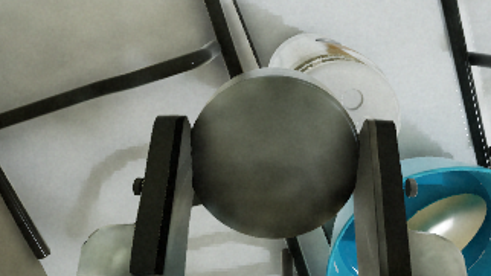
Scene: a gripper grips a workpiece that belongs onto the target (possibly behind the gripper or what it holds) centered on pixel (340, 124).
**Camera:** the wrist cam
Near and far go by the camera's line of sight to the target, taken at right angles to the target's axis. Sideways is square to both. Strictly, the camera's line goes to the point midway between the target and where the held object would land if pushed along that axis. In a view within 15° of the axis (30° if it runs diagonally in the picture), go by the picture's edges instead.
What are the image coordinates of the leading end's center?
[273, 146]
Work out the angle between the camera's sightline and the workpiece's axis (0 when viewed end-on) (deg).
20 degrees
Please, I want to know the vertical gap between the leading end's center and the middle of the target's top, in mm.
13 mm
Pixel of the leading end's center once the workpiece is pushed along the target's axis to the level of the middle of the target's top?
[272, 132]
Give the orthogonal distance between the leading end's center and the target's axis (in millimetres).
21 mm
